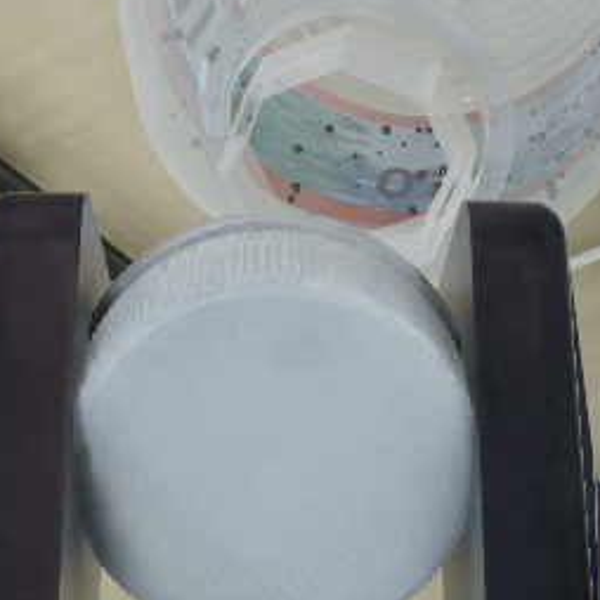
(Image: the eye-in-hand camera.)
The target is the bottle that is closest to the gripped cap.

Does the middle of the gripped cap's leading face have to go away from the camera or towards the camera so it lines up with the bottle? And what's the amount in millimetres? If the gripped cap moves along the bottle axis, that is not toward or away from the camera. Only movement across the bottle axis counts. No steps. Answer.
towards, 2.4 mm
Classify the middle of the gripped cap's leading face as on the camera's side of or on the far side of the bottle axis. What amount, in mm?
far side, 2.4 mm
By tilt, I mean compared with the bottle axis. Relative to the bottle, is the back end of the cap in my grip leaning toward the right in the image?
Yes
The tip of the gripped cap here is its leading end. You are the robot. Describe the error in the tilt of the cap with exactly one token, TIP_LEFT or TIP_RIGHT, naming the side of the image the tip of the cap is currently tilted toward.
TIP_LEFT
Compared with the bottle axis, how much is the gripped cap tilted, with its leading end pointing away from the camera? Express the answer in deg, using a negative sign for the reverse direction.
10.7
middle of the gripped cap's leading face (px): (271, 399)
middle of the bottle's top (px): (341, 176)
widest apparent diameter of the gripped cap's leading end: 396 px
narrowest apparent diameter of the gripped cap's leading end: 360 px
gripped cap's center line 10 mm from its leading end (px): (271, 460)
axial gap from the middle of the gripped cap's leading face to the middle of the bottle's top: 34.6 mm
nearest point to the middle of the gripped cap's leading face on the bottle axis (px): (278, 372)
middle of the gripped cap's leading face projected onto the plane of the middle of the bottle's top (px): (334, 200)
